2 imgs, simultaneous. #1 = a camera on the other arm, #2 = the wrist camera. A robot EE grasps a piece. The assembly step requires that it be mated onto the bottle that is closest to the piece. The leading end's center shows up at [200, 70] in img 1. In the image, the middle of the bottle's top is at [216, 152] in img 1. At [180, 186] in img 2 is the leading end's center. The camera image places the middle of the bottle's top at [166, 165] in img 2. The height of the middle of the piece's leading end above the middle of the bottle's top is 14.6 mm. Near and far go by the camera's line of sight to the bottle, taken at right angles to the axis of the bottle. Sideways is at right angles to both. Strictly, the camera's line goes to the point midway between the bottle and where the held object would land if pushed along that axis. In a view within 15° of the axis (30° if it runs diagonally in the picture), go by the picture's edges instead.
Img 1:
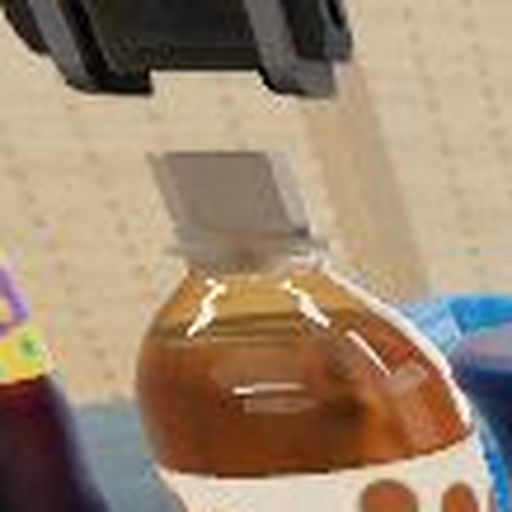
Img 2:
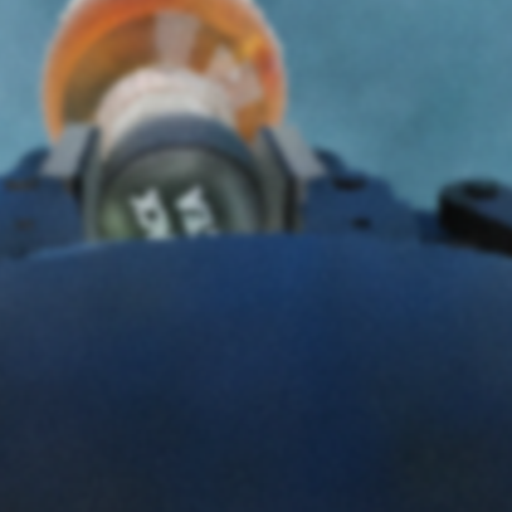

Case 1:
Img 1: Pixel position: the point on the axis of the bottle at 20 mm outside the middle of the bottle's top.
[173, 38]

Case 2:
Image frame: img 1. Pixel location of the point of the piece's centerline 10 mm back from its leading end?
[177, 11]

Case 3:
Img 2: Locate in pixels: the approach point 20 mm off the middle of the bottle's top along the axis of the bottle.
[167, 202]

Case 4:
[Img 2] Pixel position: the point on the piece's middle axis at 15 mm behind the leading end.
[181, 221]

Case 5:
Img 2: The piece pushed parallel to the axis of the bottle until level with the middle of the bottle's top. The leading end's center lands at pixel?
[178, 159]

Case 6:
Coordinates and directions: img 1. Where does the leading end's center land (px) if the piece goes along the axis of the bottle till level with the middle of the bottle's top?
[230, 152]

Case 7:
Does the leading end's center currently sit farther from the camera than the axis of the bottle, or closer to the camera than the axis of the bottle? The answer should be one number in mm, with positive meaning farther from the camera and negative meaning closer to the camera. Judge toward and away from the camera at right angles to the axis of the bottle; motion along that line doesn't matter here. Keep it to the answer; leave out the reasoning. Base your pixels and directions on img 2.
-1.0

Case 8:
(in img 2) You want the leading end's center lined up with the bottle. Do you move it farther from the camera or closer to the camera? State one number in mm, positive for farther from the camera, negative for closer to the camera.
1.0

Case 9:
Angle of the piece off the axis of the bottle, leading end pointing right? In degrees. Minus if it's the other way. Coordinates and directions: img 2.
1.1

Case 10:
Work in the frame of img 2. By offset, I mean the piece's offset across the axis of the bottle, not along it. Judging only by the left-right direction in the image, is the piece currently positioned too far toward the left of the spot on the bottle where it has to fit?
No

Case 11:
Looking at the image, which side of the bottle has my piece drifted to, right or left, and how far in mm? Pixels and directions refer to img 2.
Right, 2.4 mm

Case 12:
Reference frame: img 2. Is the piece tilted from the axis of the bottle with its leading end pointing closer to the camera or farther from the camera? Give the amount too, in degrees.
Closer, 1.7°

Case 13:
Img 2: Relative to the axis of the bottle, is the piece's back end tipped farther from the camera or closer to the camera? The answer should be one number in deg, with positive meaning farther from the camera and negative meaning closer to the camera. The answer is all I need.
1.7

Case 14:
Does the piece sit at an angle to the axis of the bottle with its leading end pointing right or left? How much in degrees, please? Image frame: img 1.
Right, 1.6°
